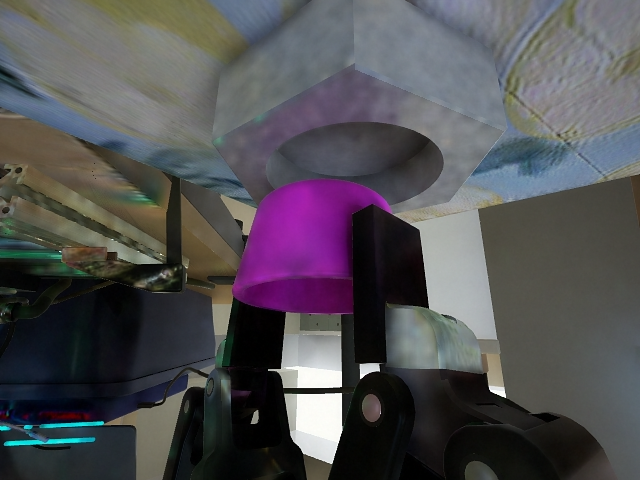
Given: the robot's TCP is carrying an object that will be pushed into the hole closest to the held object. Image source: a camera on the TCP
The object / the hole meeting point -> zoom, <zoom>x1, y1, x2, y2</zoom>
<zoom>250, 40, 600, 390</zoom>
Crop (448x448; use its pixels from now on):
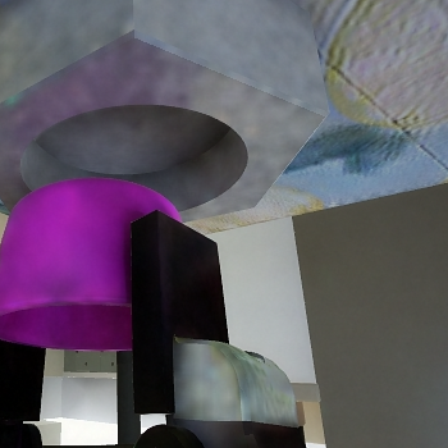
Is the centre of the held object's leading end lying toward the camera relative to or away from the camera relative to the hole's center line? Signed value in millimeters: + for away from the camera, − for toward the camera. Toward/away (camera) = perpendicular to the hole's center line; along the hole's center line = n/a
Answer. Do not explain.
12
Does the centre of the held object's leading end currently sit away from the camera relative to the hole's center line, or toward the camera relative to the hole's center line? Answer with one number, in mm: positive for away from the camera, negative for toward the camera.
12
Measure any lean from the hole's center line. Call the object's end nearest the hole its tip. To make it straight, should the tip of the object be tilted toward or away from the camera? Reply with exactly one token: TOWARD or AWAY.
TOWARD
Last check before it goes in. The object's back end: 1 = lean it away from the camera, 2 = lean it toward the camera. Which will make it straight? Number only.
1
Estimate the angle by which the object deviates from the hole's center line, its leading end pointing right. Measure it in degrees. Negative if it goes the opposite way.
0
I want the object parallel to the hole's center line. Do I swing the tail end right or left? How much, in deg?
0°
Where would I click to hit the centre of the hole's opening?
(130, 177)
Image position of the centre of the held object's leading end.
(94, 218)
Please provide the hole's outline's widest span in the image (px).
228 px
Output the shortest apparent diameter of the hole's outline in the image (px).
114 px
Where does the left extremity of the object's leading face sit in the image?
(17, 219)
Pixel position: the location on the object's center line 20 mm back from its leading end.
(93, 282)
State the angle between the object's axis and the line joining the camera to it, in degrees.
61°
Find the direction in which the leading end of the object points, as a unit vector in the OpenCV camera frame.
[0.02, -0.92, 0.39]
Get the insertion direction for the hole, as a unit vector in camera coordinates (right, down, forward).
[0.01, -0.96, 0.29]
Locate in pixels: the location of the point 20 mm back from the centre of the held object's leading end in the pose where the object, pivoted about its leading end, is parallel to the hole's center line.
(94, 284)
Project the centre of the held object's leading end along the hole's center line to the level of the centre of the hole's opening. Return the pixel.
(94, 197)
